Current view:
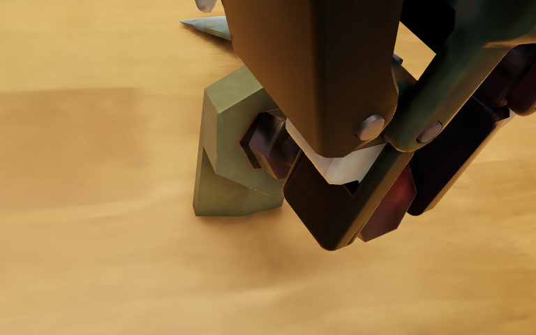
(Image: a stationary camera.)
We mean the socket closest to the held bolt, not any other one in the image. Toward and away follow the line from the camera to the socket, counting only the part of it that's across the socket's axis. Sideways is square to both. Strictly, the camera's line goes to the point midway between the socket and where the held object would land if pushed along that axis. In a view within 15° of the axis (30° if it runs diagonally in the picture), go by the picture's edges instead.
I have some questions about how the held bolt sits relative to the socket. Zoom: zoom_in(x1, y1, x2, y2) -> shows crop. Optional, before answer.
zoom_in(170, 60, 430, 320)
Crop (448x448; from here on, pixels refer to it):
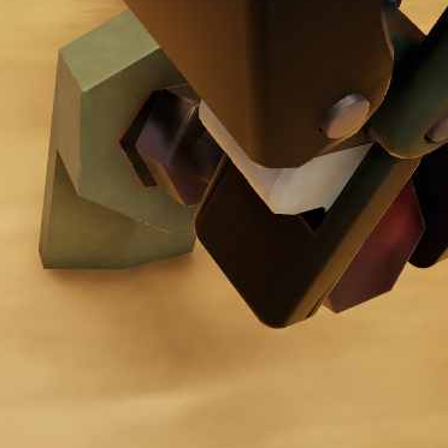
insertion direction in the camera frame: [-0.31, -0.50, 0.81]
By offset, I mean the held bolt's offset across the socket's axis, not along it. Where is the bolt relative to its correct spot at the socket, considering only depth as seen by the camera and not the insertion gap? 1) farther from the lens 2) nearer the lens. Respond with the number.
2
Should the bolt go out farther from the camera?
Yes
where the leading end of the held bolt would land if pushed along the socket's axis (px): x=176, y=121
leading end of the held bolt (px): x=183, y=130
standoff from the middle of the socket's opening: 4 mm
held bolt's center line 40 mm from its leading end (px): x=336, y=224
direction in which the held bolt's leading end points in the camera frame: [-0.57, -0.40, 0.72]
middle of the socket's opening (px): x=178, y=138
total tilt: 17 deg
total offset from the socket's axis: 4 mm
